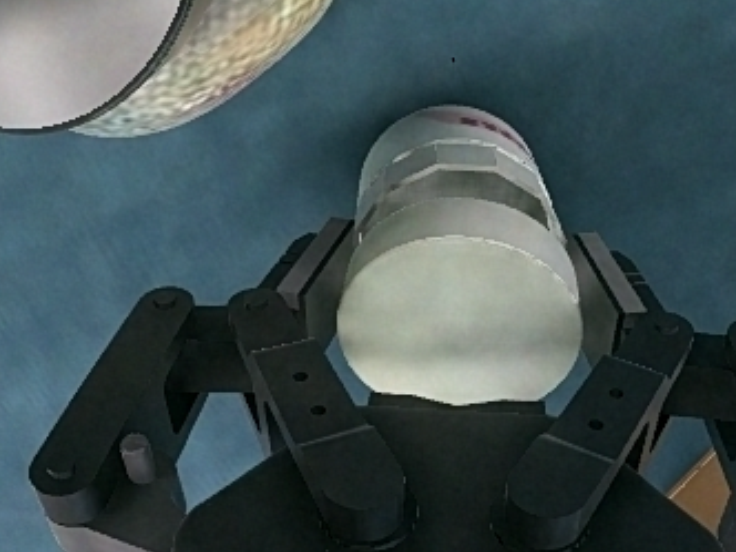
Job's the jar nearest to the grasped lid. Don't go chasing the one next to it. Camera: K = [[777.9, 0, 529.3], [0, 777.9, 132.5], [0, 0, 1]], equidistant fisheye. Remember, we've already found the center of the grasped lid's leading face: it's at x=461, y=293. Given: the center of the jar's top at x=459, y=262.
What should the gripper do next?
Swing the grasped lid's tail end 7 degrees right and 7 degrees closer to the camera, pivoting on its leading end. Shift the grasped lid 0.6 mm right and 4.3 mm closer to the camera. Then guide it straight on.
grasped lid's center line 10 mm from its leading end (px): x=460, y=321
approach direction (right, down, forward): [-0.15, -0.34, 0.93]
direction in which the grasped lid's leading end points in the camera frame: [-0.04, -0.46, 0.89]
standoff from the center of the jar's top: 6.8 mm
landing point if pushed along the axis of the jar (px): x=459, y=278
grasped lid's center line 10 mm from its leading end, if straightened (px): x=464, y=316
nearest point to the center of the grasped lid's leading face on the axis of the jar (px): x=461, y=277
